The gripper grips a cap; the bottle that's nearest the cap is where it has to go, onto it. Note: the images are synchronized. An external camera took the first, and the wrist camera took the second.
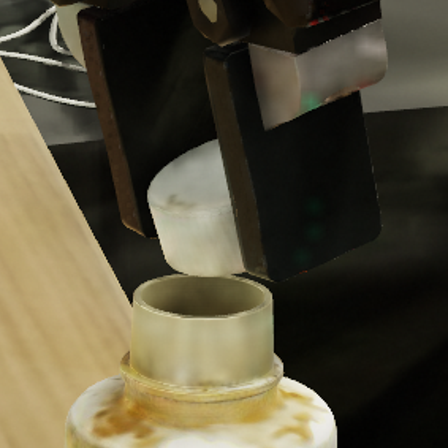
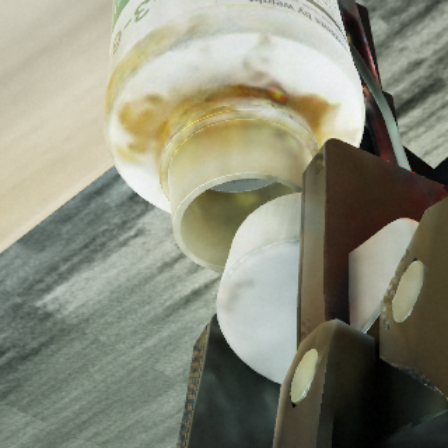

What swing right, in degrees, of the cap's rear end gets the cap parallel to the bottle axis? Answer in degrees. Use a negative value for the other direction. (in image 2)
14.4

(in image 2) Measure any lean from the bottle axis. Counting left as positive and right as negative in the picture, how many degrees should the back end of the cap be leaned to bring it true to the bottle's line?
-14.4°

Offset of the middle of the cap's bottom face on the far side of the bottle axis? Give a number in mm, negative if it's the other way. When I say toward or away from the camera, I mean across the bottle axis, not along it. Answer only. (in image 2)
3.2

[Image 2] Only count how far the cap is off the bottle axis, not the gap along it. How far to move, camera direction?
3.2 mm toward the camera.

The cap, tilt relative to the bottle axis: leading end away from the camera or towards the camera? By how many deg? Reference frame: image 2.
Away, 12.7°

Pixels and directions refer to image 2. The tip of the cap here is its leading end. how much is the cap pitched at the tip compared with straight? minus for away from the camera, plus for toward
-12.7°

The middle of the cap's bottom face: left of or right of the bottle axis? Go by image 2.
Right

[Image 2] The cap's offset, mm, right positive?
10.2 mm
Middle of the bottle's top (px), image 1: (202, 294)
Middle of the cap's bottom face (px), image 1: (249, 232)
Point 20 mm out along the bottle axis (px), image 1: (204, 168)
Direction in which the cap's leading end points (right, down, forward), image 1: [0.32, 0.84, 0.44]
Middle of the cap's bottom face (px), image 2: (324, 269)
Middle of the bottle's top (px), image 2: (246, 226)
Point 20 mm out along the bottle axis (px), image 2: (258, 338)
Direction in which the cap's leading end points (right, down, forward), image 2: [0.15, -0.48, 0.87]
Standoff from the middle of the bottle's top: 7.4 mm
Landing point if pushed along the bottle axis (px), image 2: (317, 231)
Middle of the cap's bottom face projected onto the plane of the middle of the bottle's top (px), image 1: (248, 278)
